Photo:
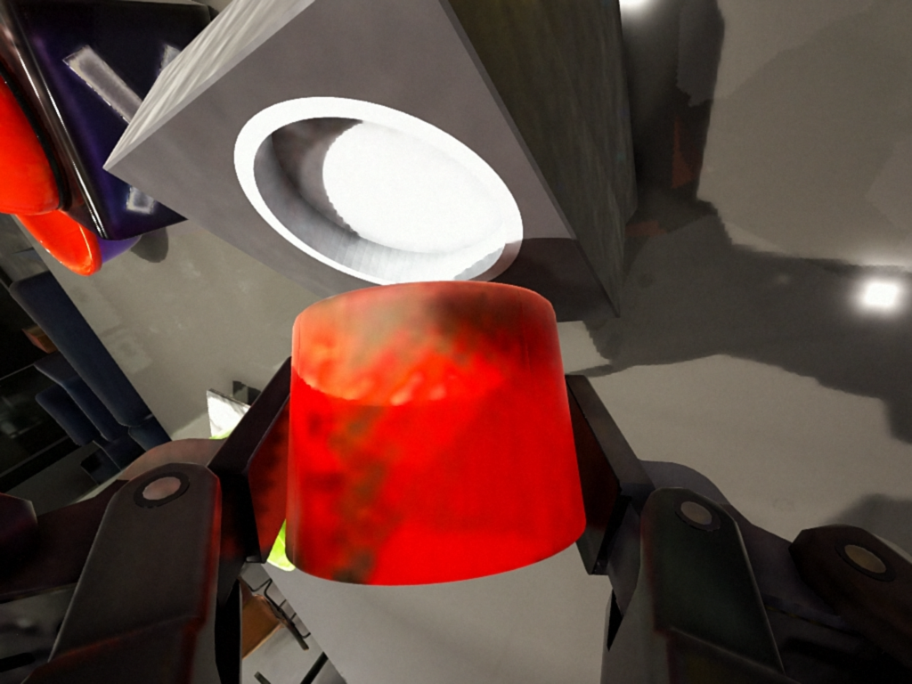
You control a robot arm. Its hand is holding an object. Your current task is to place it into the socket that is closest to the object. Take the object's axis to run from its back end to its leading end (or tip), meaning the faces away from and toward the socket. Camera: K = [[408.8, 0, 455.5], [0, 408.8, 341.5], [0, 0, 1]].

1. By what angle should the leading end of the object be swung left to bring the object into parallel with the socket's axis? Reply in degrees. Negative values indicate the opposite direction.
-17

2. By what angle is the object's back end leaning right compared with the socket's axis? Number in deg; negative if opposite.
+17

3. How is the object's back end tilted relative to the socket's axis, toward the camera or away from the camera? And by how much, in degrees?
7° away
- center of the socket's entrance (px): (383, 223)
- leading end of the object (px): (426, 316)
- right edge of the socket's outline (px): (498, 258)
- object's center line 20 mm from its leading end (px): (432, 409)
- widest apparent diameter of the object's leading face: 255 px
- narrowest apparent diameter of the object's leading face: 61 px
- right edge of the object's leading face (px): (539, 313)
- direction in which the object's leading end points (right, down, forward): [-0.08, -0.98, 0.16]
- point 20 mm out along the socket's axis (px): (360, 301)
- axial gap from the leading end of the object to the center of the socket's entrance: 19.6 mm
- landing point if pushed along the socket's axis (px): (443, 240)
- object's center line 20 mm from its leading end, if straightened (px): (405, 406)
